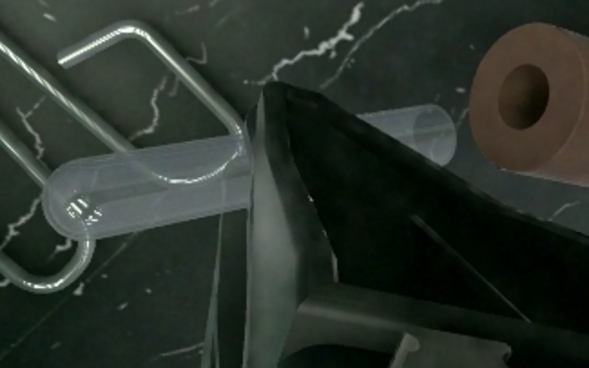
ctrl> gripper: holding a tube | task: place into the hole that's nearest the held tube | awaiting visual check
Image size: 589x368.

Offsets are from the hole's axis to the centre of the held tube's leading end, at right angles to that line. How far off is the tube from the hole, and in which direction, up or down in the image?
11.3 mm down
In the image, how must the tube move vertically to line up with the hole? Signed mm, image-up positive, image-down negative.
+11.3 mm
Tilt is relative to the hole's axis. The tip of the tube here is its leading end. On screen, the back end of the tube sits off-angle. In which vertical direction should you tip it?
Up
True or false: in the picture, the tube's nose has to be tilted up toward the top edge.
False
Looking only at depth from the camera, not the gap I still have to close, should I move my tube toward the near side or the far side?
Toward the near side.
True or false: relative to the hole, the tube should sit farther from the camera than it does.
False
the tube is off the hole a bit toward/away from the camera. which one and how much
away, 6.3 mm
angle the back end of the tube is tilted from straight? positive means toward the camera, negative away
+5°
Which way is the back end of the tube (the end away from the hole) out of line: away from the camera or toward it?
Toward it
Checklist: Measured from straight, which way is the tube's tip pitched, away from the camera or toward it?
The tip is pitched 5° away from the camera.
